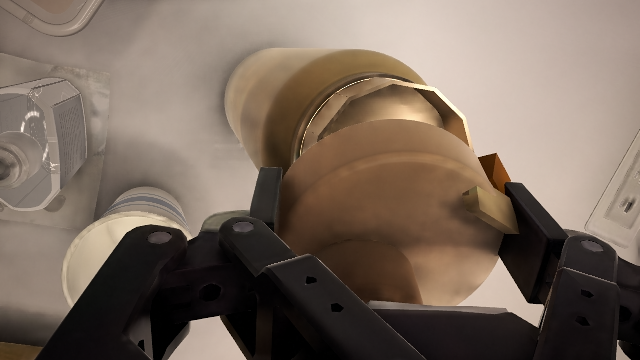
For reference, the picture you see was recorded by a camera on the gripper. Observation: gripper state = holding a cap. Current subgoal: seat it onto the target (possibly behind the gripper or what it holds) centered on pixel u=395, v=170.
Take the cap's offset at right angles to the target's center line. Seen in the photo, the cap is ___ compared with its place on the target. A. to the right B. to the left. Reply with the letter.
B
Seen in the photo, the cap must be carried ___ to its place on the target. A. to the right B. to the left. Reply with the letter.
A
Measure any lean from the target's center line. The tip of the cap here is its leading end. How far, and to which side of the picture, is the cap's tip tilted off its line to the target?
10° to the right
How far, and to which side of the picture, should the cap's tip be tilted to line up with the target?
10° to the left
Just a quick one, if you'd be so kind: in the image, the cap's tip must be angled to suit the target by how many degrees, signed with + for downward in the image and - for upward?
+19°
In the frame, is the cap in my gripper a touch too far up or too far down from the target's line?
down
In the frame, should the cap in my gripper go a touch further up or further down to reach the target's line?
up
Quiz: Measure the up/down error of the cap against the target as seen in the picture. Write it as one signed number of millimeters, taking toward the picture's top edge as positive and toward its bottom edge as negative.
-12 mm
